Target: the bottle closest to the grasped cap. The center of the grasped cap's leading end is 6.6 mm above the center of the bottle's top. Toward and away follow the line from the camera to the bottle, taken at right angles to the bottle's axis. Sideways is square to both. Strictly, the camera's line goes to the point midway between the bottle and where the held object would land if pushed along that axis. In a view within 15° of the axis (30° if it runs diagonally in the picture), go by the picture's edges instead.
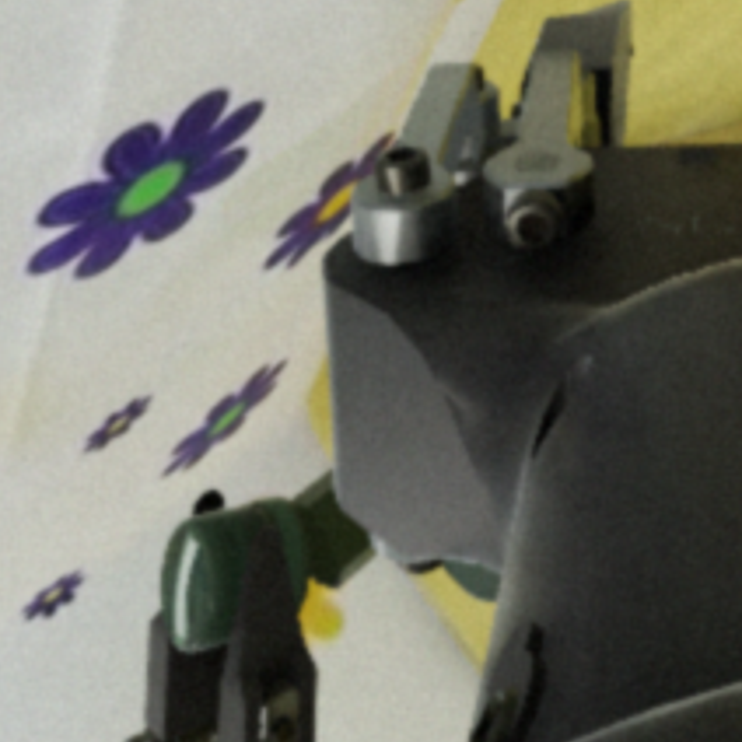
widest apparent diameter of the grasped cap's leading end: 129 px
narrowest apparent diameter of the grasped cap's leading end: 58 px

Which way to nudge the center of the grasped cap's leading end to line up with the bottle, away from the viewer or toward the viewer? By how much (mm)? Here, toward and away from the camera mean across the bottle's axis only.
Unclear from this view: somewhere between 9 mm toward and 1 mm away. A closer look or another angle would help.
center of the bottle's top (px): (311,545)
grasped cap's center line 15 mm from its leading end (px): (233,572)
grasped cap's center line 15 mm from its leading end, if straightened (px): (236,598)

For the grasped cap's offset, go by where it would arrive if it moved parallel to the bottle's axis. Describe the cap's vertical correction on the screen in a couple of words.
Move it down
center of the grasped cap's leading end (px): (284,559)
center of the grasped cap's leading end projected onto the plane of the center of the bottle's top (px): (304,543)
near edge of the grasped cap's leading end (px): (313,541)
